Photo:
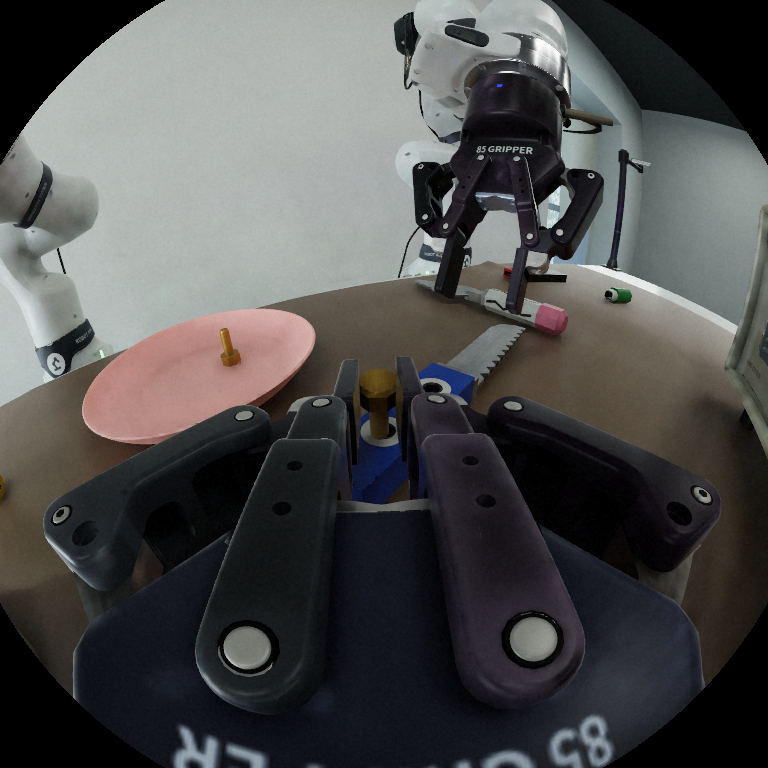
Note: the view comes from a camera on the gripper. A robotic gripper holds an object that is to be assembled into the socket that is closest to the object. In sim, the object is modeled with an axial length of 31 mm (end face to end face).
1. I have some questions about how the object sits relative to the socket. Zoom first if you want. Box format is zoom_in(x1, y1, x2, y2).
zoom_in(320, 380, 430, 490)
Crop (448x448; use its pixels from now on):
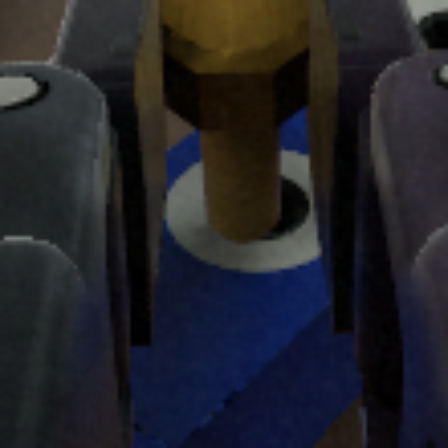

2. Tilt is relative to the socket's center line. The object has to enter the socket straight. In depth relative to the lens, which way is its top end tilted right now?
Toward the lens

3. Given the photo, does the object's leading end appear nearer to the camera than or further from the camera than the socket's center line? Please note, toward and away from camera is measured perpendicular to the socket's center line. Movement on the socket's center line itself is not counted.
nearer

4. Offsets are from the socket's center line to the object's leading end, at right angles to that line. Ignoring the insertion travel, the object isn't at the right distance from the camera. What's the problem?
It's too close to the camera.

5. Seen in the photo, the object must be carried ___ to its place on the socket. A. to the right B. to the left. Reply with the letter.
A

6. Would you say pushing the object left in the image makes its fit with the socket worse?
Yes

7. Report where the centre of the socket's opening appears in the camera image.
[258, 206]

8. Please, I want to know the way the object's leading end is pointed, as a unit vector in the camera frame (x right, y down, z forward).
[0.02, 0.76, 0.64]

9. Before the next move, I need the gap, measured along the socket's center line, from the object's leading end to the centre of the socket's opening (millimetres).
3

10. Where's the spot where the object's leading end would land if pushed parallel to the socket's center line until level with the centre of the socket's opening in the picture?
[244, 239]

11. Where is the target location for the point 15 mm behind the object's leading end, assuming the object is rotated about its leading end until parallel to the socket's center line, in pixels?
[240, 110]

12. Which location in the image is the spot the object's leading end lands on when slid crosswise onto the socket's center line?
[257, 188]

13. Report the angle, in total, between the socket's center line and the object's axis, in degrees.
7.5
